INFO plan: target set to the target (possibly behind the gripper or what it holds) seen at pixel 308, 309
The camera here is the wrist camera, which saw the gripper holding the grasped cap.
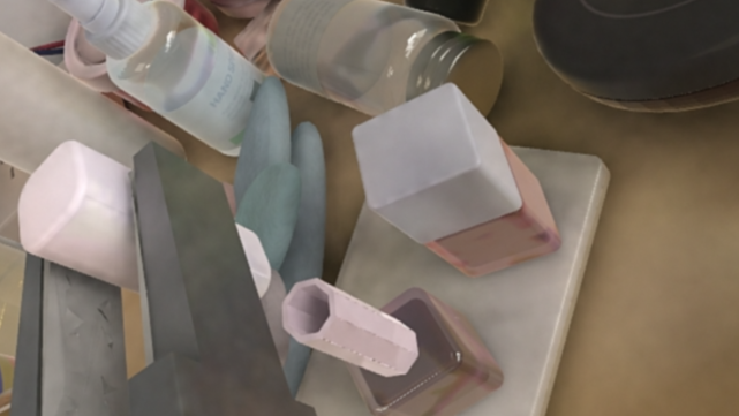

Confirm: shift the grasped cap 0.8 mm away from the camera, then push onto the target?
No. Tilt the grasped cap's tail end 5° towards the camera, pivoting on its leading end. Then make that move, and push it straight on.
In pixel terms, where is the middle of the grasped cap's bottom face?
(235,276)
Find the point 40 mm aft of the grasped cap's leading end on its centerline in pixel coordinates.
(65,201)
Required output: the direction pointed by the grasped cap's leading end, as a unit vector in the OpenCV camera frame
[0.69, 0.41, 0.59]
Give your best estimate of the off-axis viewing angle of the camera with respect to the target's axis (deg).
36°
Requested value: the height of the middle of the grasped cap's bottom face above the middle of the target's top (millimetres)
26.6 mm
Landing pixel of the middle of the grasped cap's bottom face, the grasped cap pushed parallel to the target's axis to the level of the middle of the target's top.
(310,311)
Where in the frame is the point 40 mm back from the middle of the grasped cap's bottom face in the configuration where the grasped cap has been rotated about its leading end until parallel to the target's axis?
(75,204)
